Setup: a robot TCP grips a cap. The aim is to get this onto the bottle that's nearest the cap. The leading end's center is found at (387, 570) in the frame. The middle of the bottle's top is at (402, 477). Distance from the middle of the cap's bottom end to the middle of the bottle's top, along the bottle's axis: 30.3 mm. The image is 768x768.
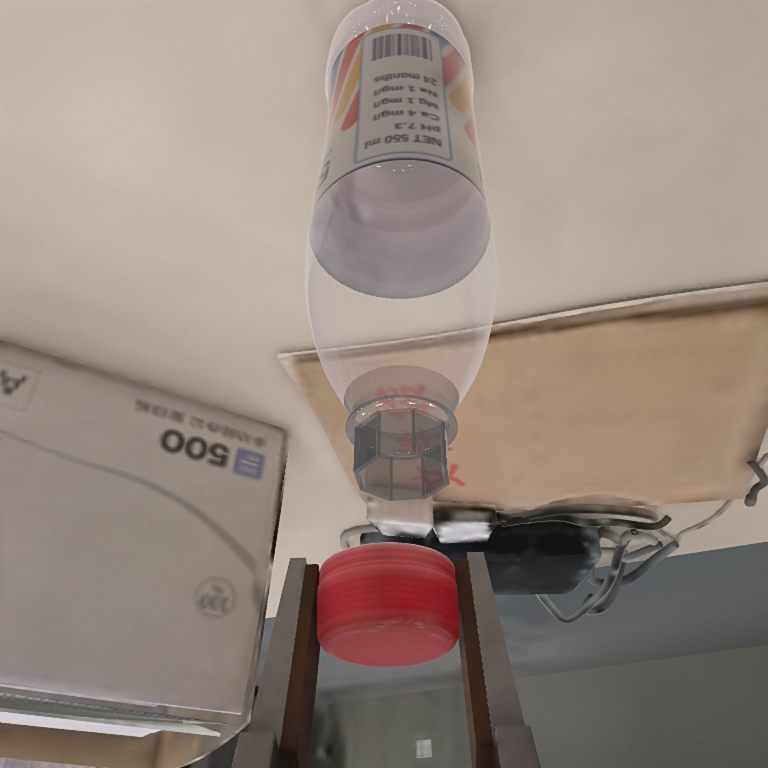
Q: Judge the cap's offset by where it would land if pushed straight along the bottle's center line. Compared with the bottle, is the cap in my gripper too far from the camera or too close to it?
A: It's too close to the camera.
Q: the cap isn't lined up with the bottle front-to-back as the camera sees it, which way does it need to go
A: back, away from the camera
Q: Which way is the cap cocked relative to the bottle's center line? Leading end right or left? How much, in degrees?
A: 1.0° left
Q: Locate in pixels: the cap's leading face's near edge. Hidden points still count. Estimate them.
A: (386, 541)
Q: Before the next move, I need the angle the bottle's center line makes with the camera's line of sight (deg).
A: 60.1
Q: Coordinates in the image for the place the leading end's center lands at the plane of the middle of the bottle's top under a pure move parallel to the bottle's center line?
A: (387, 460)
